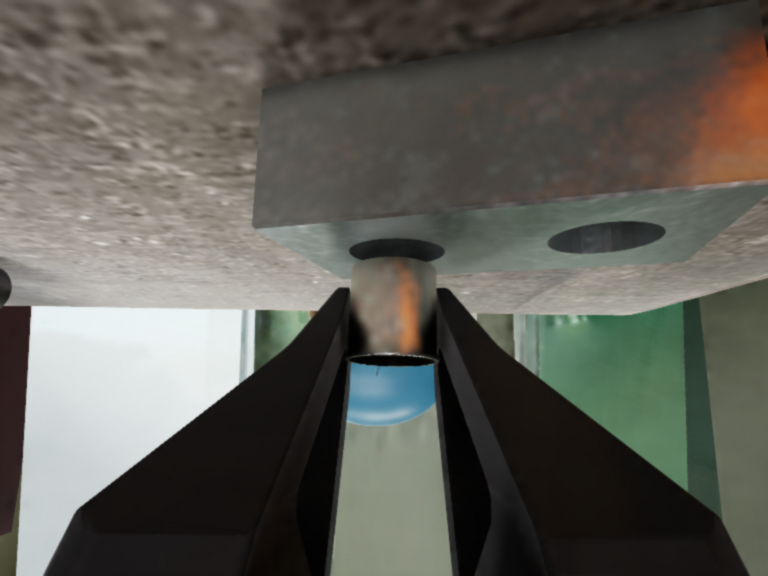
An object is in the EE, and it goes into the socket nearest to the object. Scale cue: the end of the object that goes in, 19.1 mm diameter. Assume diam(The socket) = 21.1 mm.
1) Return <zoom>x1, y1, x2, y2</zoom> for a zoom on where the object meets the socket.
<zoom>270, 190, 480, 400</zoom>
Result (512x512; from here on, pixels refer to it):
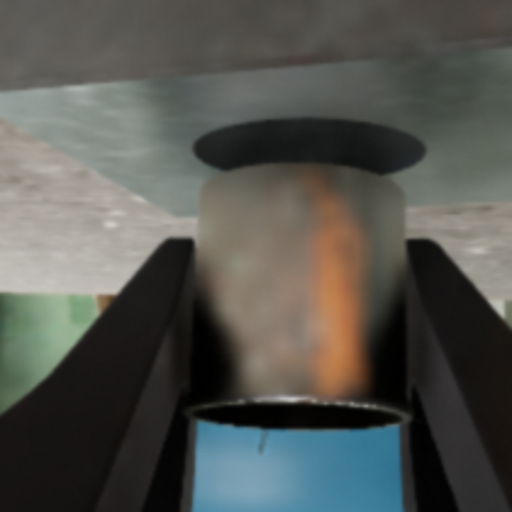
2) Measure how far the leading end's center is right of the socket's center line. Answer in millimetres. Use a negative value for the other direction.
-1
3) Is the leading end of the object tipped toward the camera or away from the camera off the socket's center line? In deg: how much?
Away, 4.3°
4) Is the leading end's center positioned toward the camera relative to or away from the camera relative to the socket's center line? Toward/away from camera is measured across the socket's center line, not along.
Away
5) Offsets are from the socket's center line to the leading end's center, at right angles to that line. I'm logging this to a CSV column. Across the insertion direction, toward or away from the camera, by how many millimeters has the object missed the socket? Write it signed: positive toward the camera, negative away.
-3
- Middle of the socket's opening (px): [309, 153]
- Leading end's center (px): [301, 196]
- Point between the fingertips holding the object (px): [298, 284]
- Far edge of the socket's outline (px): [308, 181]
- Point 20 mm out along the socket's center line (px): [306, 374]
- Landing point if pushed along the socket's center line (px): [302, 161]
